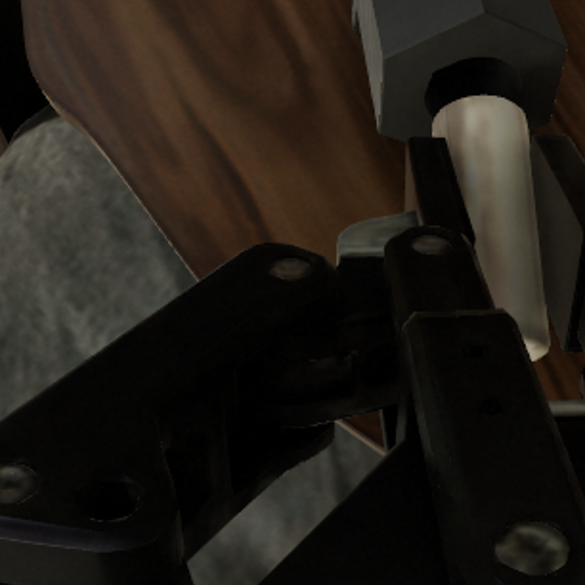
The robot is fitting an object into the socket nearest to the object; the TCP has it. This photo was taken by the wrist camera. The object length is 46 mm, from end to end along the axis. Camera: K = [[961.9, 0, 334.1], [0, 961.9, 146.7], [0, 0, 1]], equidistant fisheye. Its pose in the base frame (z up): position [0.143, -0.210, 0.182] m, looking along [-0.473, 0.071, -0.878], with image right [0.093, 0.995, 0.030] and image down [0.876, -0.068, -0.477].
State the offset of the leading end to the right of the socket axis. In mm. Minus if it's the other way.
-0.3
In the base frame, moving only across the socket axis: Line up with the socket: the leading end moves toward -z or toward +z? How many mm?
0.3 mm +z
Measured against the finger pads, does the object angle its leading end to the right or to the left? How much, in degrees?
0 degrees
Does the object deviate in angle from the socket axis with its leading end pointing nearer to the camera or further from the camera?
nearer
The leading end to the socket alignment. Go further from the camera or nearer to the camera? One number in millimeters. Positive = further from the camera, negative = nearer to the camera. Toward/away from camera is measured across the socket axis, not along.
-0.2
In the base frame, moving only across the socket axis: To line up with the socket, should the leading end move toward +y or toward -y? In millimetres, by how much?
0.3 mm +y
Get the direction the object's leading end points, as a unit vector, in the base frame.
[-1.00, 0.09, -0.03]
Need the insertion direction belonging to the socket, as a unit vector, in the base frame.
[-0.97, 0.00, -0.23]
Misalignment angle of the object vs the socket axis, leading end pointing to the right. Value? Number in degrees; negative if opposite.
8
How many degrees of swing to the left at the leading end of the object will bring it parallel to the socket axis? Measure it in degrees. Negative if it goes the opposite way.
8
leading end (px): [477, 117]
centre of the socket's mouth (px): [472, 92]
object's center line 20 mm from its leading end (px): [486, 214]
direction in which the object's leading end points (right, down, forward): [-0.01, -0.87, 0.50]
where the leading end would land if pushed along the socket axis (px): [470, 93]
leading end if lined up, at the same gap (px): [478, 116]
